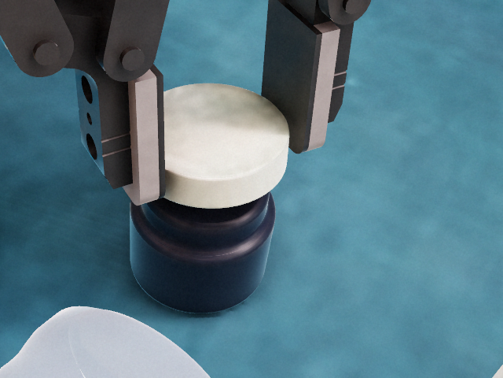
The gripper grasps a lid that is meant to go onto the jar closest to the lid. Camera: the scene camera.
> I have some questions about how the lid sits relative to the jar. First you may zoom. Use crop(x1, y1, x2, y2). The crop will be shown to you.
crop(50, 50, 310, 310)
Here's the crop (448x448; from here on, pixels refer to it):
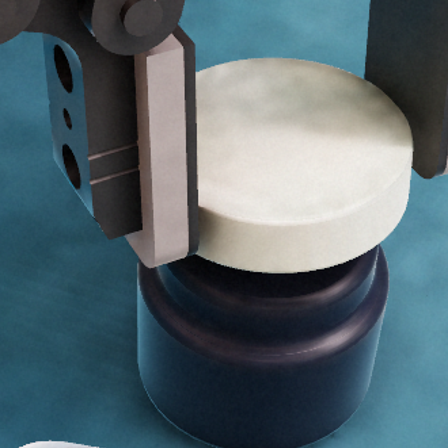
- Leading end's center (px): [276, 186]
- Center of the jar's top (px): [269, 223]
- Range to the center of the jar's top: 25.2 cm
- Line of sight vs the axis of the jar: 44°
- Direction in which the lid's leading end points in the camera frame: [-0.05, 0.75, 0.65]
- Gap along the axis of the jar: 8.3 mm
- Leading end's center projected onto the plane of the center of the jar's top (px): [272, 224]
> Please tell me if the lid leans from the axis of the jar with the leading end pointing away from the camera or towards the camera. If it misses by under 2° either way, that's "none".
Towards
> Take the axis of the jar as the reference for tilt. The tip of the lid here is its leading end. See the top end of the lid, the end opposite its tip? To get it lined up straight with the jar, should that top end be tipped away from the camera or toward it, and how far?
Toward the camera, 6 degrees.
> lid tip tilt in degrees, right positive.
3
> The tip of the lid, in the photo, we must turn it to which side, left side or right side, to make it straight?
left
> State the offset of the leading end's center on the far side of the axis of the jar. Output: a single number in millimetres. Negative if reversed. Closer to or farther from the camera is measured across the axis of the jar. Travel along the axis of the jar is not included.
-0.2
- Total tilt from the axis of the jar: 7°
